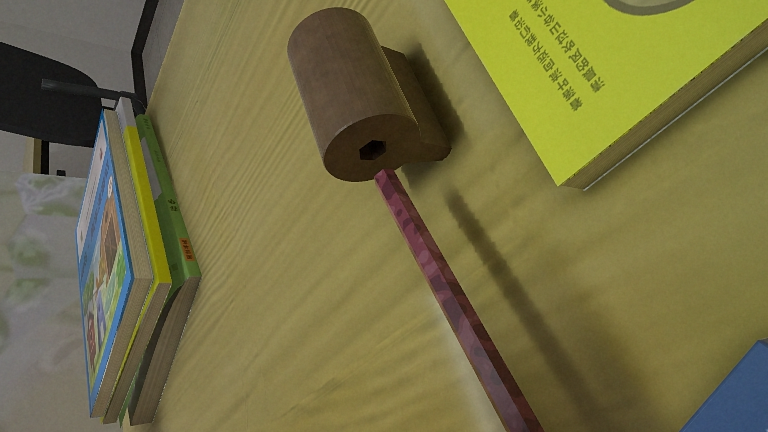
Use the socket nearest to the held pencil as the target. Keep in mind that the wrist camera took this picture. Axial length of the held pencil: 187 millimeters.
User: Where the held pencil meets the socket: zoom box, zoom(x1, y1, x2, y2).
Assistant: zoom(260, 100, 460, 300)
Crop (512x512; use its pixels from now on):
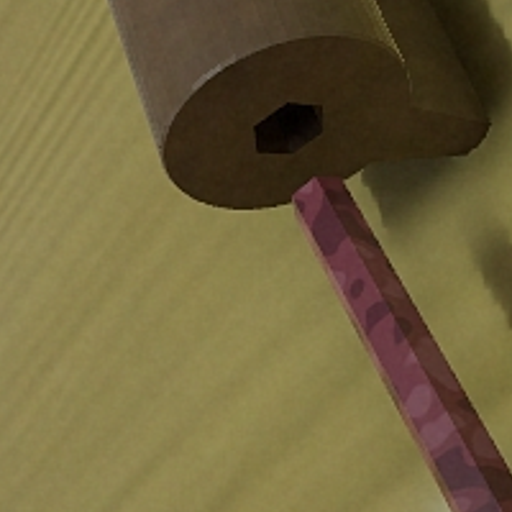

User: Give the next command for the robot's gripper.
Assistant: Swing the held pencil's back end 5° left and 7° farther from the camera, pivoting on its leading end. Move the held pencil 2.4 mm closer to the camera. Then slide it straight in.
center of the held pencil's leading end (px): (318, 197)
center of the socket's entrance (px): (289, 129)
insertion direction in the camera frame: [-0.31, -0.82, 0.49]
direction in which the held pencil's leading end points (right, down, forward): [-0.37, -0.71, 0.59]
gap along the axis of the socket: 8.8 mm
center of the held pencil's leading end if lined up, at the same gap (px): (312, 187)
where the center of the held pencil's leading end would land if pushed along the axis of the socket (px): (295, 140)
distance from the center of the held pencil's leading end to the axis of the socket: 2.4 mm
